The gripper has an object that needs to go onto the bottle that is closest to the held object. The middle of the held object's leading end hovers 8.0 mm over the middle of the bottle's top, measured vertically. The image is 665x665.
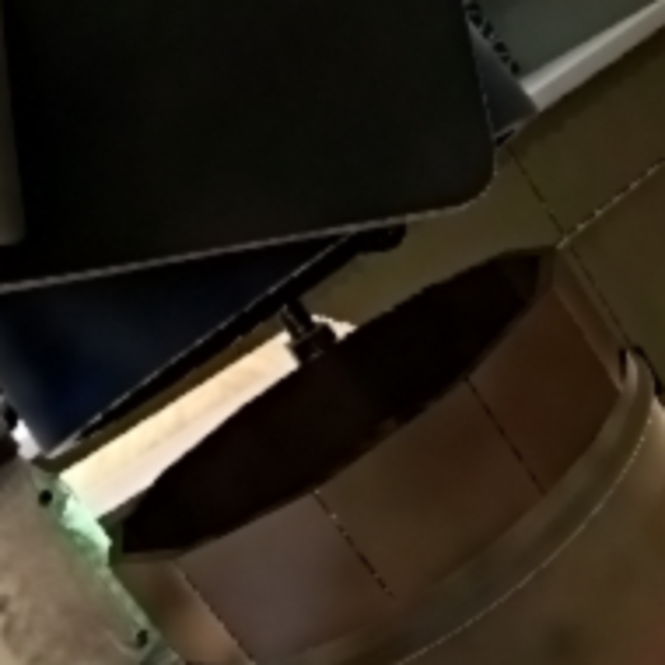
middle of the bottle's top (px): [324, 393]
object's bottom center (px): [296, 289]
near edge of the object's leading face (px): [292, 273]
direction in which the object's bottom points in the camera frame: [0.58, 0.81, -0.10]
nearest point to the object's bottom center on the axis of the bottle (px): [270, 312]

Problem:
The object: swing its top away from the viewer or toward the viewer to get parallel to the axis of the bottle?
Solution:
toward

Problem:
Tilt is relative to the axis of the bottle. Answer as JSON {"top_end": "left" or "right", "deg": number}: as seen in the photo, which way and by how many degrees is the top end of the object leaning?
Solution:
{"top_end": "left", "deg": 2}

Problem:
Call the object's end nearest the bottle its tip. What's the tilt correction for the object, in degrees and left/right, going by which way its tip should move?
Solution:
2° left
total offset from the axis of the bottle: 5.0 mm
